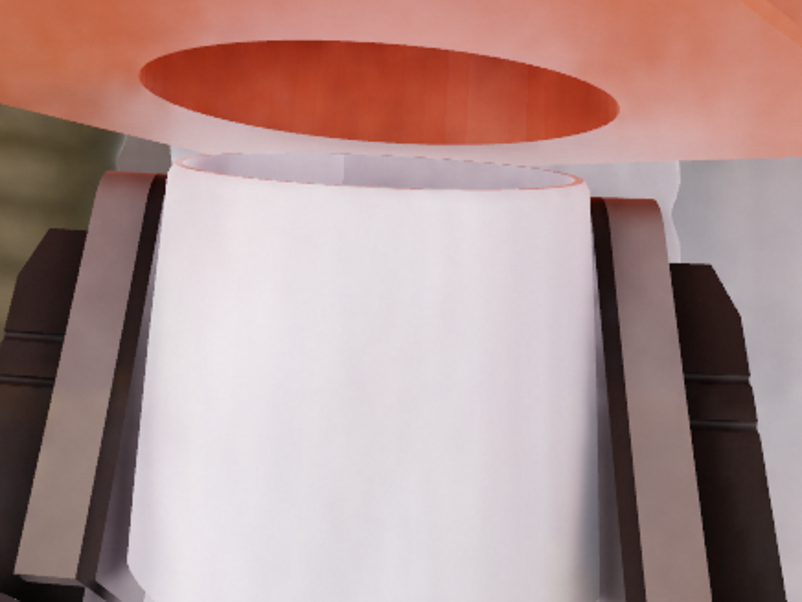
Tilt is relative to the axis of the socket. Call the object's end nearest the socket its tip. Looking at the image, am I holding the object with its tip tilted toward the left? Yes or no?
Yes
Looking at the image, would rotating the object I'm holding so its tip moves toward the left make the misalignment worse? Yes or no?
Yes
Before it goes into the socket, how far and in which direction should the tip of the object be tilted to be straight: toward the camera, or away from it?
13° away from the camera
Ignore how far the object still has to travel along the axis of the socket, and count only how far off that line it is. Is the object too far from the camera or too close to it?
Too far from the camera, by 3.7 mm.
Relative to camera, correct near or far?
Near
